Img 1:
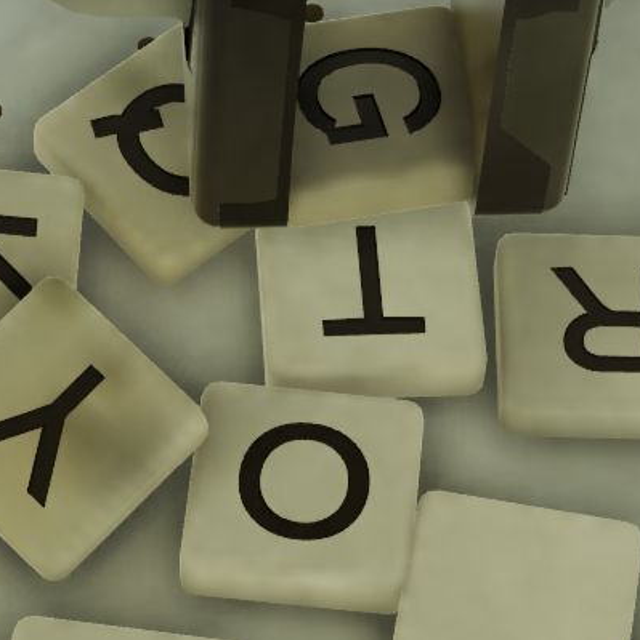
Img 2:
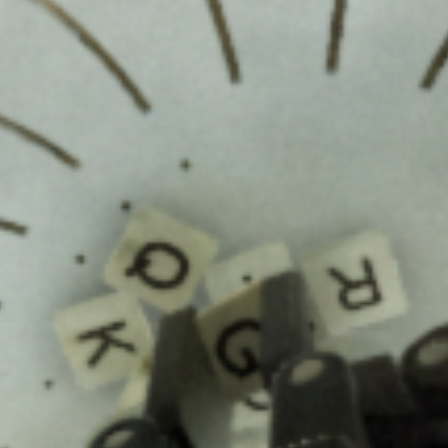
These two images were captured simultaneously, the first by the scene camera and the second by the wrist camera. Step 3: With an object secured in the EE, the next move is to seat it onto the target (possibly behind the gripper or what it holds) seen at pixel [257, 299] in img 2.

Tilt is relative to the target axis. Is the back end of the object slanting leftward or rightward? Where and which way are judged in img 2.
It slants leftward.

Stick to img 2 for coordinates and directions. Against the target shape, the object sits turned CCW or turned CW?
CCW

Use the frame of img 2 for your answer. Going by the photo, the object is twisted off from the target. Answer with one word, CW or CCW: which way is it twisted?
CCW

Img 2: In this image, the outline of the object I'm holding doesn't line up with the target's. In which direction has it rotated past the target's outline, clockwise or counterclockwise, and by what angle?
Counterclockwise, 10°.

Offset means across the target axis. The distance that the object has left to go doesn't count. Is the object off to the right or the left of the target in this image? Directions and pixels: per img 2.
The left

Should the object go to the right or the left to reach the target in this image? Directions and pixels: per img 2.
The right

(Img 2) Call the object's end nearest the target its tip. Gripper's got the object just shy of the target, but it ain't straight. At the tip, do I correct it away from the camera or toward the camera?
Toward

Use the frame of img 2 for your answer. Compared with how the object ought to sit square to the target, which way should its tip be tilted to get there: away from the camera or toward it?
Toward it

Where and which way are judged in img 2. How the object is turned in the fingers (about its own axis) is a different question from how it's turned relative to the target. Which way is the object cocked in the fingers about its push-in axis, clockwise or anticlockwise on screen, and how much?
anticlockwise, 10°

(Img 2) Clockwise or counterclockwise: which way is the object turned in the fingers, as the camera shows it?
counterclockwise
